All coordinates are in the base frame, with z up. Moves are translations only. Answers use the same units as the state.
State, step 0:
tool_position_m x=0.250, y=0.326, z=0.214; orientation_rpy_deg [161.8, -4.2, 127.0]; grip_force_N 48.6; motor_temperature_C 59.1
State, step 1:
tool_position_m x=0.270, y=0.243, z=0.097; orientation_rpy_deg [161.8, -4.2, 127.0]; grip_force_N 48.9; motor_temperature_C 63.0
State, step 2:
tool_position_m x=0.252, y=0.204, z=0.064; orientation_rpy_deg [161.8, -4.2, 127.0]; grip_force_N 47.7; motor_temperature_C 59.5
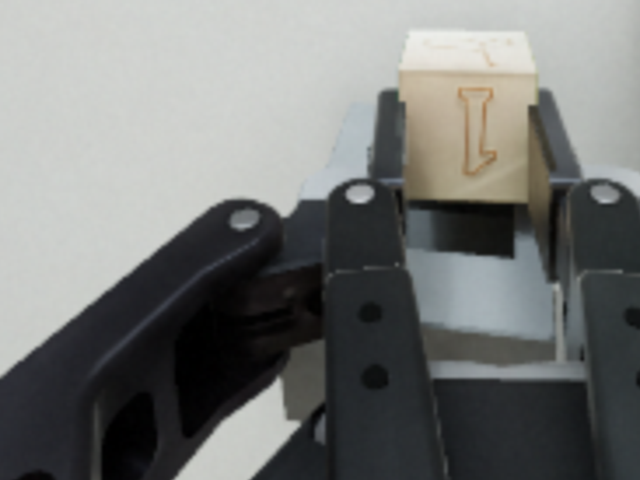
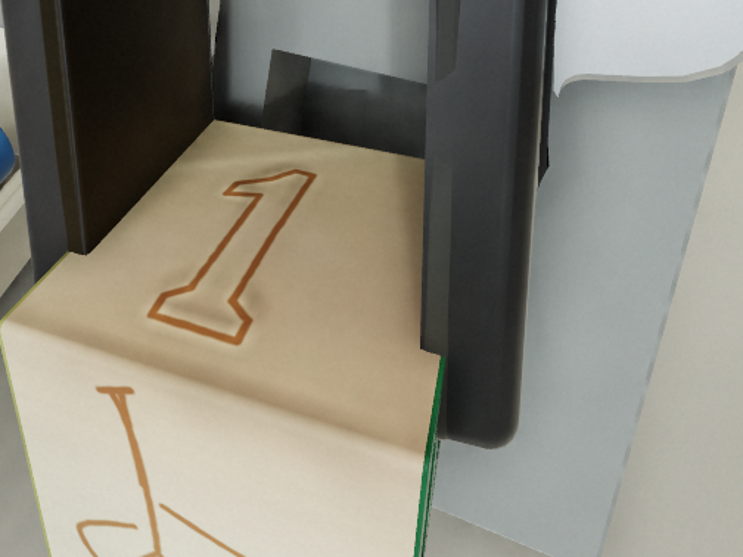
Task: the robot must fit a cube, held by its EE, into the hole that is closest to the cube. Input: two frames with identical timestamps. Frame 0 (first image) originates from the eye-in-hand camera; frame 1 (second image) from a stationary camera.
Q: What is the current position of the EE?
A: x=0.252, y=0.204, z=0.064

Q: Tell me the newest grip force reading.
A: 47.7 N

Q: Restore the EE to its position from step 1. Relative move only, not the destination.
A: x=0.018, y=0.039, z=0.033
